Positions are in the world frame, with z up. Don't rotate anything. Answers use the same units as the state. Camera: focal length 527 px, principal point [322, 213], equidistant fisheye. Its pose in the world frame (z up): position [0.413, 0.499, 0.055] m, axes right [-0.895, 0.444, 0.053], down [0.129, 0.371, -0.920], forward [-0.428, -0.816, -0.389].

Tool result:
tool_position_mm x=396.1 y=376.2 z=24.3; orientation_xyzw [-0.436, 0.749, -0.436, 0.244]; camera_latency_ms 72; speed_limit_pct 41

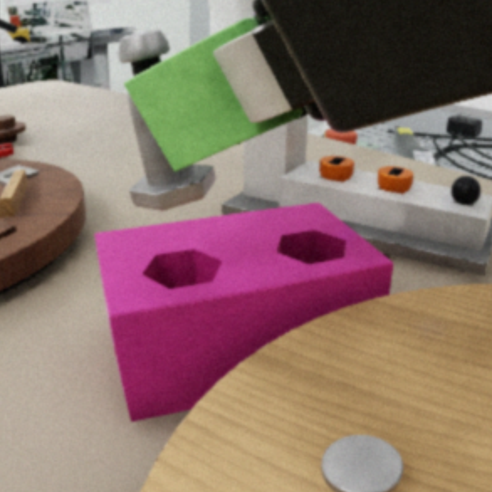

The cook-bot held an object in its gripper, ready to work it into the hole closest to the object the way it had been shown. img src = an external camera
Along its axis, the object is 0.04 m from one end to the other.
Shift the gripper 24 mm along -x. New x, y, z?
x=372.1 y=376.2 z=24.3

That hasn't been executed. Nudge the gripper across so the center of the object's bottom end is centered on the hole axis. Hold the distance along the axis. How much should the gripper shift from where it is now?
x=-1.6 y=-5.5 z=0.0
